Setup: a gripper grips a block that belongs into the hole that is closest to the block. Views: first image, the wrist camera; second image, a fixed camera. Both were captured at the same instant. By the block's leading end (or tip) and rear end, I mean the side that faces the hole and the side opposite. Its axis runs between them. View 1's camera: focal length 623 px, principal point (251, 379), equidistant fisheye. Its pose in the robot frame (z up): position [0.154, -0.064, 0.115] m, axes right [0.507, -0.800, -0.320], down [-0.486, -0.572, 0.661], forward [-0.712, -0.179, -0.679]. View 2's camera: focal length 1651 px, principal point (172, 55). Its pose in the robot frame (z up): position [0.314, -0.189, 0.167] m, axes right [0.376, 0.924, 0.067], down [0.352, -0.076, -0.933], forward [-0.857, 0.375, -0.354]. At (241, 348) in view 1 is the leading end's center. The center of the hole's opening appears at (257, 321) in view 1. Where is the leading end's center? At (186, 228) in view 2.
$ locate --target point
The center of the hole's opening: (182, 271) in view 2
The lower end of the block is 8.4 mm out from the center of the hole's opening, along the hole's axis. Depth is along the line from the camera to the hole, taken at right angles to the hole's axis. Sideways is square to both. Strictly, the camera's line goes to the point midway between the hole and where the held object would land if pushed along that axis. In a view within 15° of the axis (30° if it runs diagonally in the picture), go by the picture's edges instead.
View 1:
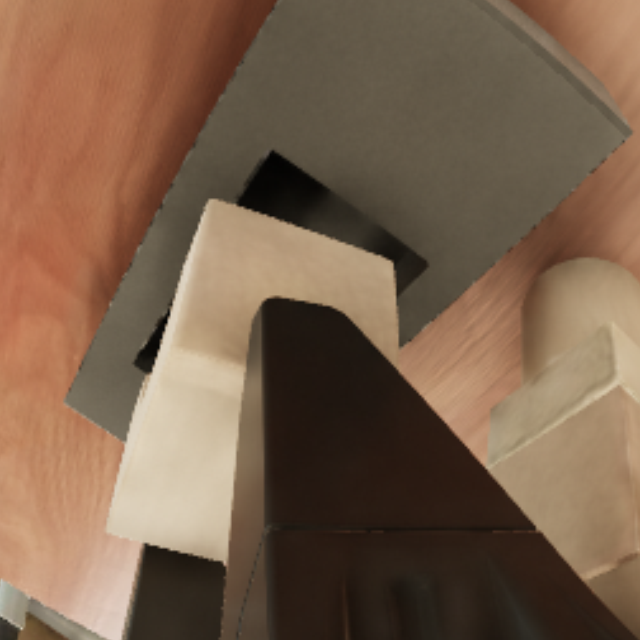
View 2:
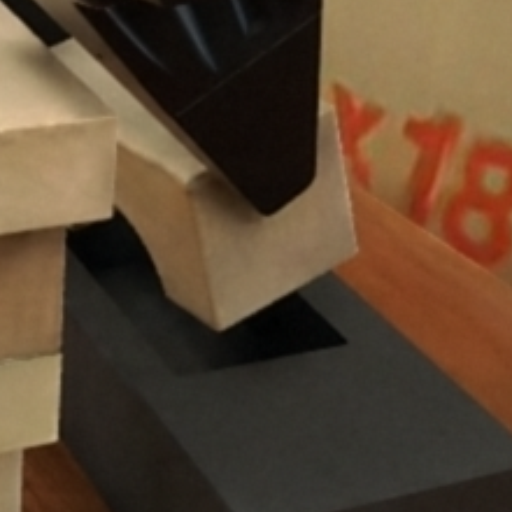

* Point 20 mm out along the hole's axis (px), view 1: (219, 392)
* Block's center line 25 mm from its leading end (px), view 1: (222, 470)
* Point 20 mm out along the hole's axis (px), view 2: (190, 169)
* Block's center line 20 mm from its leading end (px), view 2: (166, 130)
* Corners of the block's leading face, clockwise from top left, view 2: (32, 204), (160, 141), (360, 255), (218, 335)
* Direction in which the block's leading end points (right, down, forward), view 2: [0.18, 0.89, 0.43]
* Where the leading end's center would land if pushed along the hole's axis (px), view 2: (183, 270)
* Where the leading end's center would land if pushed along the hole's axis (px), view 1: (255, 320)

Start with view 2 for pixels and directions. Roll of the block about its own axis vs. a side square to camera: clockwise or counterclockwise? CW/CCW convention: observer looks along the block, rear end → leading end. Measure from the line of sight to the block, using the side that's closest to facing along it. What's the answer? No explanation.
Counterclockwise

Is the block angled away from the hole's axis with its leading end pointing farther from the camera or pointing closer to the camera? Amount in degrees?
Farther, 5.7°

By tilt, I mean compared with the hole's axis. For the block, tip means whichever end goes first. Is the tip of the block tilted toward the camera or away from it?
away

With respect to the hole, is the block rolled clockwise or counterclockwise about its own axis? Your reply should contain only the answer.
Counterclockwise

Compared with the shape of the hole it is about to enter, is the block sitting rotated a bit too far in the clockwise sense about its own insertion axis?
No

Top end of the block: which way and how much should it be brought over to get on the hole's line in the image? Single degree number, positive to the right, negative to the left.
14.0°
